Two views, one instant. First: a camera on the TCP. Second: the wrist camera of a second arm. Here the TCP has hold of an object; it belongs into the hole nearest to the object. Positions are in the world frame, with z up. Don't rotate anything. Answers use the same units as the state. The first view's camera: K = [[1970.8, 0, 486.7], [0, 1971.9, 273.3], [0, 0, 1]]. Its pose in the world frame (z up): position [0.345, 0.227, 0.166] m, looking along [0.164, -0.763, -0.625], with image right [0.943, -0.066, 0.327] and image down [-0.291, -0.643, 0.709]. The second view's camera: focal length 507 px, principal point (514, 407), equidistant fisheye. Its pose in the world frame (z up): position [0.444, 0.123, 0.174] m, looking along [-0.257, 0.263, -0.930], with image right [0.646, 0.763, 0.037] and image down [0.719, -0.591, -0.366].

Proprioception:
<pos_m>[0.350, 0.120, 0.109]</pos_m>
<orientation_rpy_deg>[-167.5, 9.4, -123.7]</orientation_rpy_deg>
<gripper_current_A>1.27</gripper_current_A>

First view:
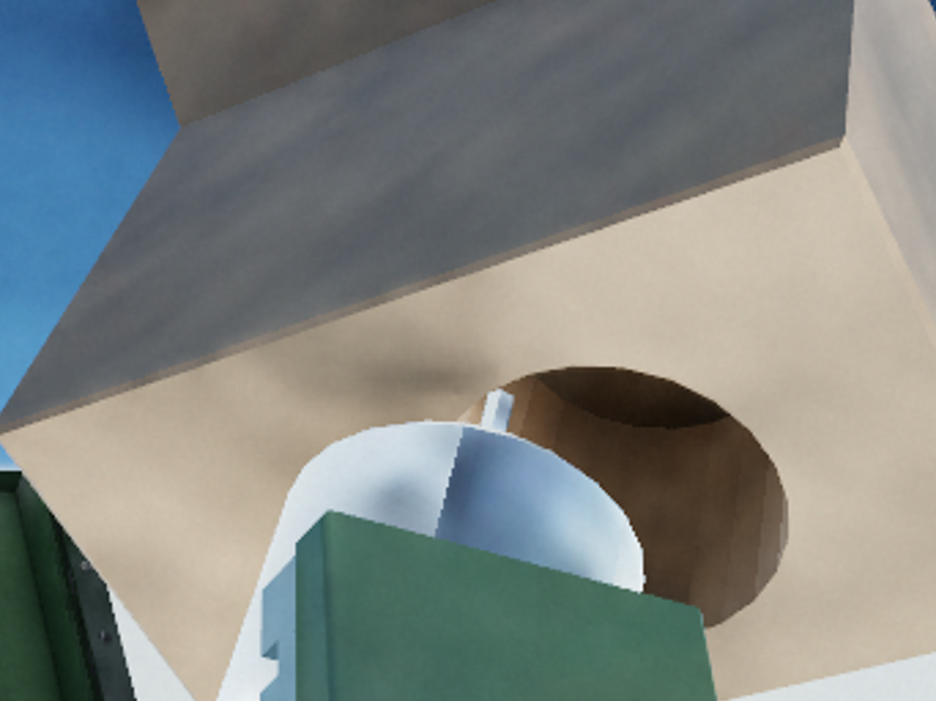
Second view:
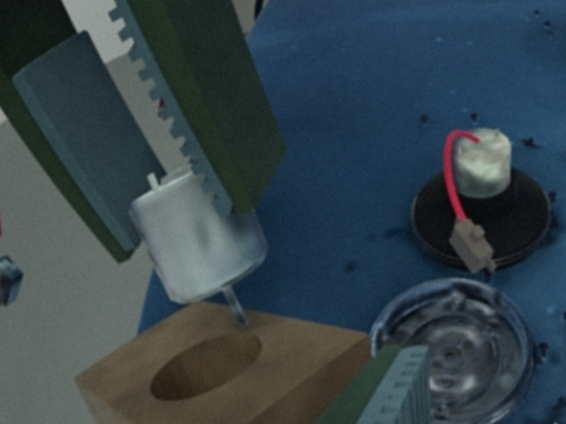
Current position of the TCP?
[0.350, 0.120, 0.109]
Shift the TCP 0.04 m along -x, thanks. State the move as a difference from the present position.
[-0.040, 0.000, 0.000]
